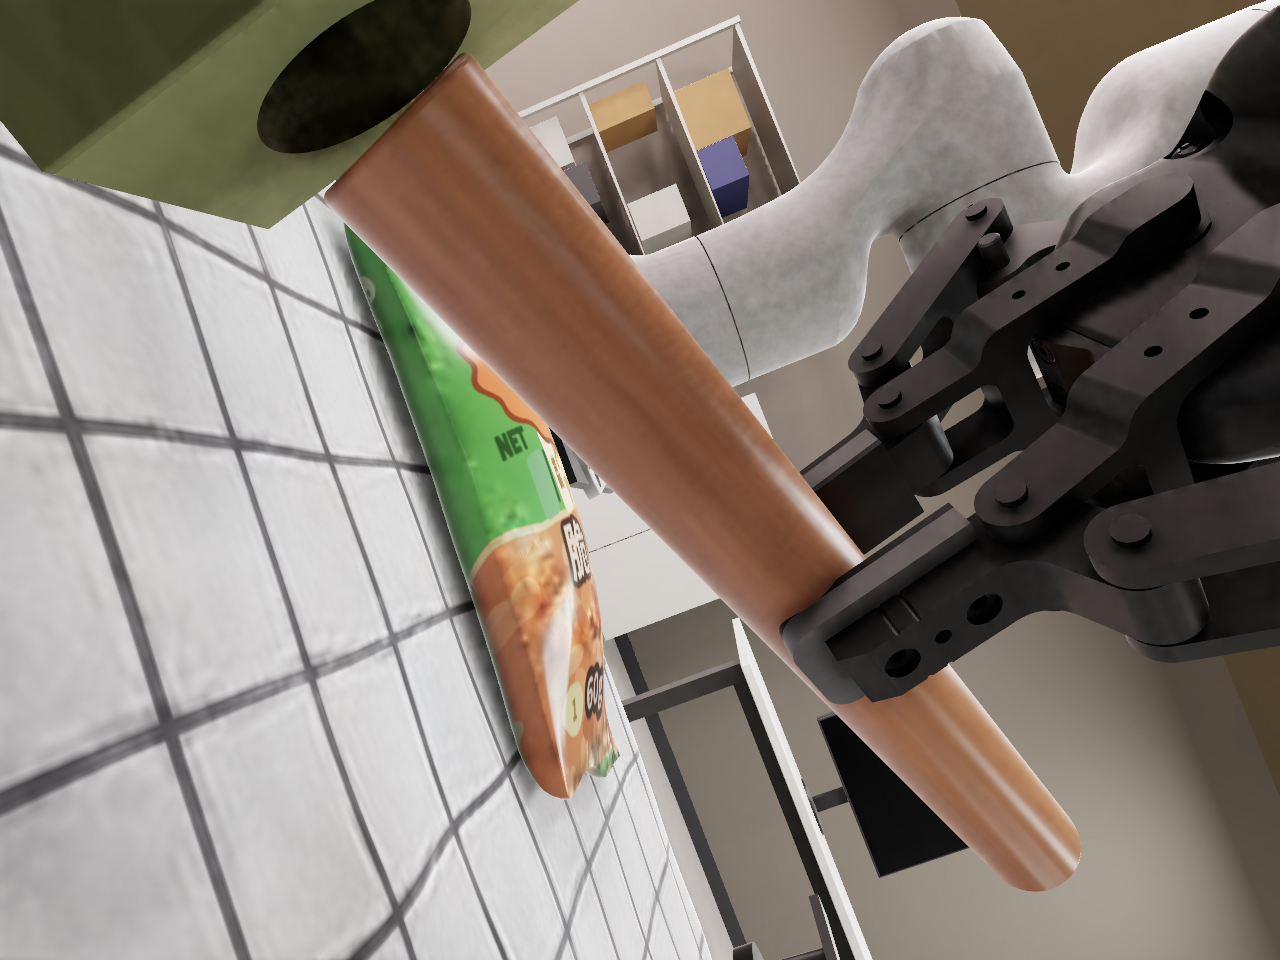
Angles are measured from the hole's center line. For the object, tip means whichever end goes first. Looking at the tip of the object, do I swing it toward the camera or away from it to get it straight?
Away

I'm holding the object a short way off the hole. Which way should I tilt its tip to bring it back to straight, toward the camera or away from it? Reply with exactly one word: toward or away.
away

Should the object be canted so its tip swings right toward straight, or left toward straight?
Right

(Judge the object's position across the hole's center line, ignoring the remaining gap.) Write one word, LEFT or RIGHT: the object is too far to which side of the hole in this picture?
LEFT

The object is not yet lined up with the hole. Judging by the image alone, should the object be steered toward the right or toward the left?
Toward the right

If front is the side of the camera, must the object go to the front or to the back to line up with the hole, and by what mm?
To the front, 3 mm.

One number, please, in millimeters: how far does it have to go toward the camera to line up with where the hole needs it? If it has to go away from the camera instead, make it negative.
+3 mm

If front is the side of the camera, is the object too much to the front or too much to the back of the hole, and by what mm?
Too much to the back, 3 mm.
